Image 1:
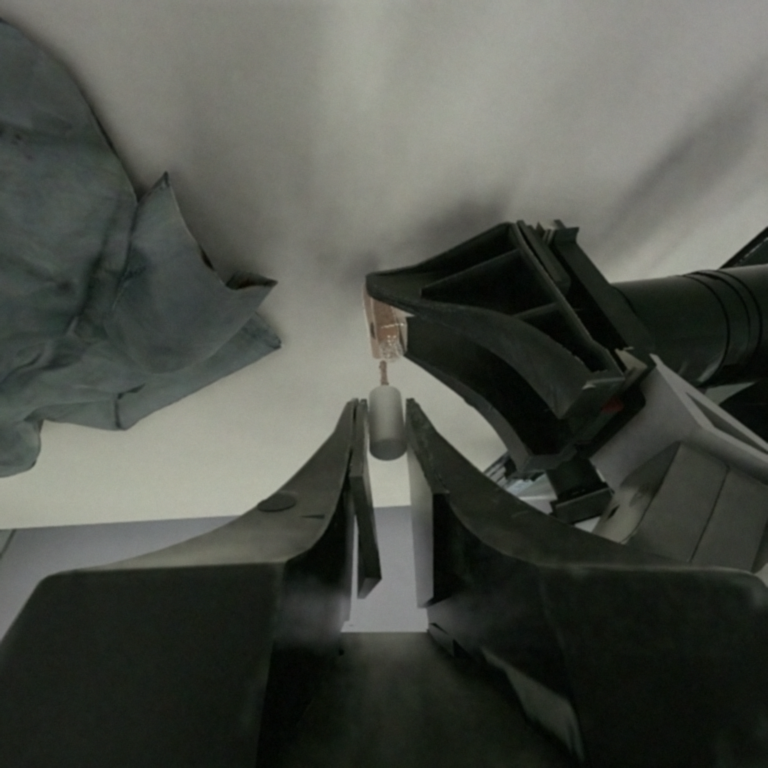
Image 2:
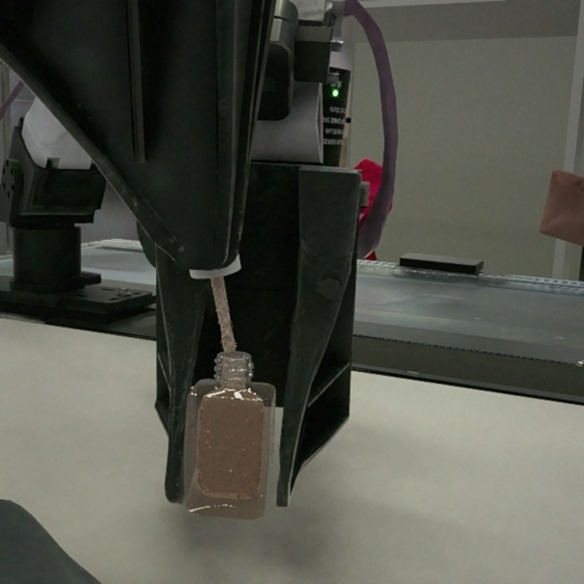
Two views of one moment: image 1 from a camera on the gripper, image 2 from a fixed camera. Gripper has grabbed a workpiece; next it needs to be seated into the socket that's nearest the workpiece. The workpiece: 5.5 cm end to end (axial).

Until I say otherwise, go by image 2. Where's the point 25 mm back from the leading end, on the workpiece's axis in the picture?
(217, 271)
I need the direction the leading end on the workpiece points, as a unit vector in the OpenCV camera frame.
[0.14, 0.96, 0.25]
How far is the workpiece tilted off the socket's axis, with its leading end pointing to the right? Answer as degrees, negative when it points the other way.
11
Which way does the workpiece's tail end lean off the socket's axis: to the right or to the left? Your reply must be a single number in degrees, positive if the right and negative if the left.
-11
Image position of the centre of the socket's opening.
(234, 355)
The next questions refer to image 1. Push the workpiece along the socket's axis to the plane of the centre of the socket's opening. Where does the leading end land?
(382, 359)
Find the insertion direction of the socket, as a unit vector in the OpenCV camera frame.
[-0.14, -0.78, 0.61]
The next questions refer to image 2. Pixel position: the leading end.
(231, 352)
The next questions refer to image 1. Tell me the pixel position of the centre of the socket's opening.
(392, 357)
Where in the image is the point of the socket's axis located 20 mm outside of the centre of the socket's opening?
(398, 388)
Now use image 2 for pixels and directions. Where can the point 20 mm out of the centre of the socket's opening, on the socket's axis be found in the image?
(235, 291)
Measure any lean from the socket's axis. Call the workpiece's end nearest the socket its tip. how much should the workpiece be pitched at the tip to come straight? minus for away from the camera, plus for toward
+4°
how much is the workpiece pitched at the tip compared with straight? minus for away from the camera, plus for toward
-4°
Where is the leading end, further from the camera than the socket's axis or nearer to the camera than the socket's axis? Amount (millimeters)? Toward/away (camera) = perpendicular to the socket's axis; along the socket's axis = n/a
nearer, 5.2 mm
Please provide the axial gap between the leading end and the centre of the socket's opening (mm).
2.5 mm
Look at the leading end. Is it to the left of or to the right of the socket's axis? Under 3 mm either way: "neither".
neither
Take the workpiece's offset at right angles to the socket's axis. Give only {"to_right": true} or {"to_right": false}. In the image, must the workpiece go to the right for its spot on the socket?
{"to_right": true}
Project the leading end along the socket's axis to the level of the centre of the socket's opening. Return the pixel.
(231, 360)
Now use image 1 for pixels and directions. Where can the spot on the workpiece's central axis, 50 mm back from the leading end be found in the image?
(387, 442)
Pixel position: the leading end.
(382, 362)
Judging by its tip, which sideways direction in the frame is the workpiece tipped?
Right
